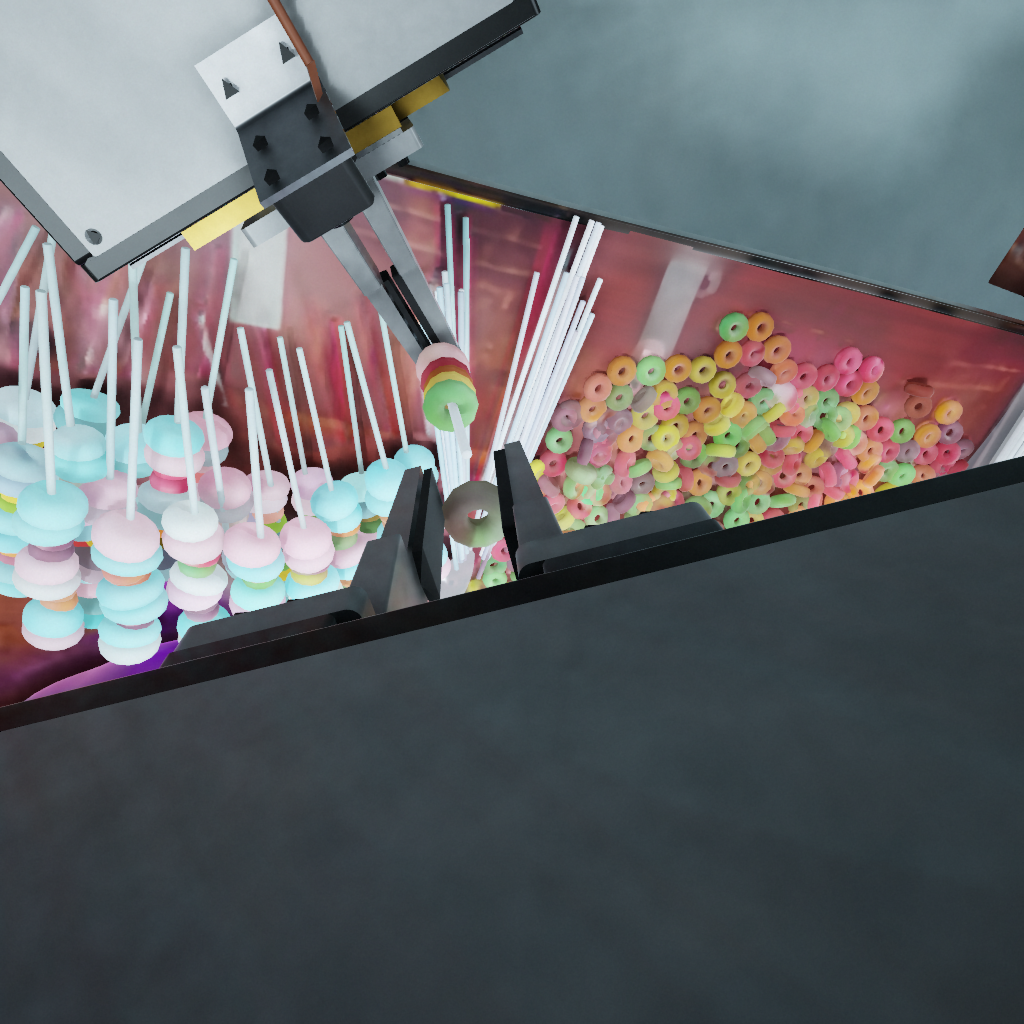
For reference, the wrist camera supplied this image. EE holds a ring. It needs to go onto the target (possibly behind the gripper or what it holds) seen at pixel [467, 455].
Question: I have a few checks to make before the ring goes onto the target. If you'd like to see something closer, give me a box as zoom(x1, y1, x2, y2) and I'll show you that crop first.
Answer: zoom(390, 420, 540, 570)
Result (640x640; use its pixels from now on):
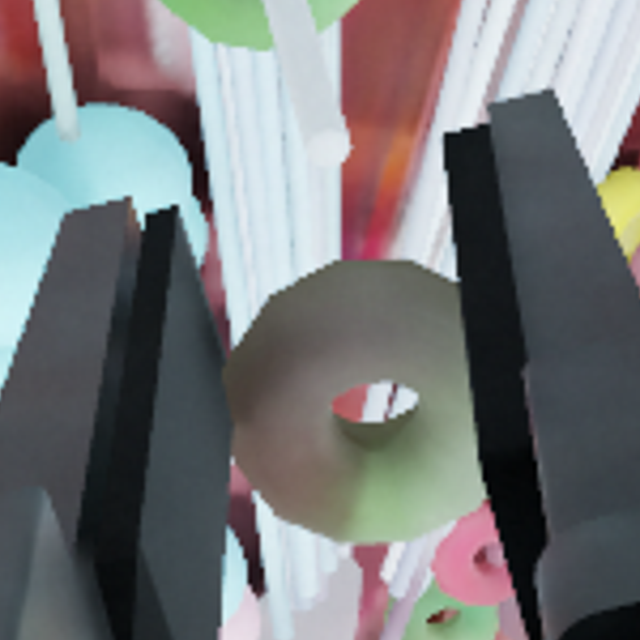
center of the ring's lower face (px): (370, 367)
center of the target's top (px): (329, 149)
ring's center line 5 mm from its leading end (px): (375, 413)
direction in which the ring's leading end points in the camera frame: [-0.10, -0.55, 0.83]
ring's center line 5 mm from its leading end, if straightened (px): (384, 415)
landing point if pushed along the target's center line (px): (298, 134)
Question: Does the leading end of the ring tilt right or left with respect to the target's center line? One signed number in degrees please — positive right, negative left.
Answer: +6
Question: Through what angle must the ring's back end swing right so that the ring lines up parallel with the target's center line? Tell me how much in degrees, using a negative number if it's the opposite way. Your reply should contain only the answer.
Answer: +6
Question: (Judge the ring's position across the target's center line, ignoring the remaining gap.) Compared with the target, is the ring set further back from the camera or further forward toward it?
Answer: Further forward
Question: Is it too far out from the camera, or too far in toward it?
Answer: Too far in toward the camera, 1.9 mm.
